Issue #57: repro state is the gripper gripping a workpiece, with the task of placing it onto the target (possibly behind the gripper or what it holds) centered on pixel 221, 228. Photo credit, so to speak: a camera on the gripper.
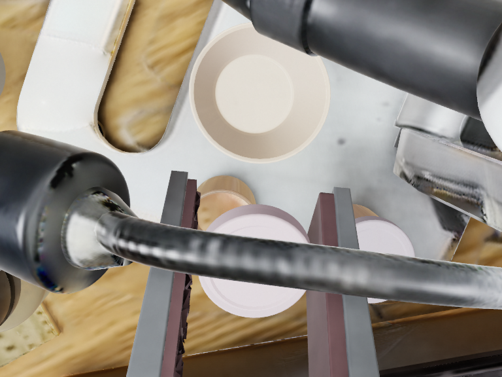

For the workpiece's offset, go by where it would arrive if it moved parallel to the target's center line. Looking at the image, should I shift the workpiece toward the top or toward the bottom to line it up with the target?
Shift it toward the bottom of the image.

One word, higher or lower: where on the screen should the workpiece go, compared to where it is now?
lower

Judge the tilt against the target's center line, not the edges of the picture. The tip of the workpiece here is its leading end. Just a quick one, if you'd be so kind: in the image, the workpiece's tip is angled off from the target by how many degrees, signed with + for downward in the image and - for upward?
-11°

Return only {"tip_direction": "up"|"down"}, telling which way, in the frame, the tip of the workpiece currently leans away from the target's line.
{"tip_direction": "up"}

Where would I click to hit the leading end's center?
(254, 255)

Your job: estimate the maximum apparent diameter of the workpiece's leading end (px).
113

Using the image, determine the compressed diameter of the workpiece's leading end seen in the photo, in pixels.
101

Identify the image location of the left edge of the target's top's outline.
(181, 228)

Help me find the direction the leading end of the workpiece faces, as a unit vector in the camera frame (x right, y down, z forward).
[-0.02, -0.35, 0.94]

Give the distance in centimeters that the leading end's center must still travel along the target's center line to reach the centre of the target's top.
Can't tell exactly when looking along the axis: probably 2.5 to 4.2 cm. A look from the side would settle it.

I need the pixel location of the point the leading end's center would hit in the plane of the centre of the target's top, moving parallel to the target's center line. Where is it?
(249, 218)
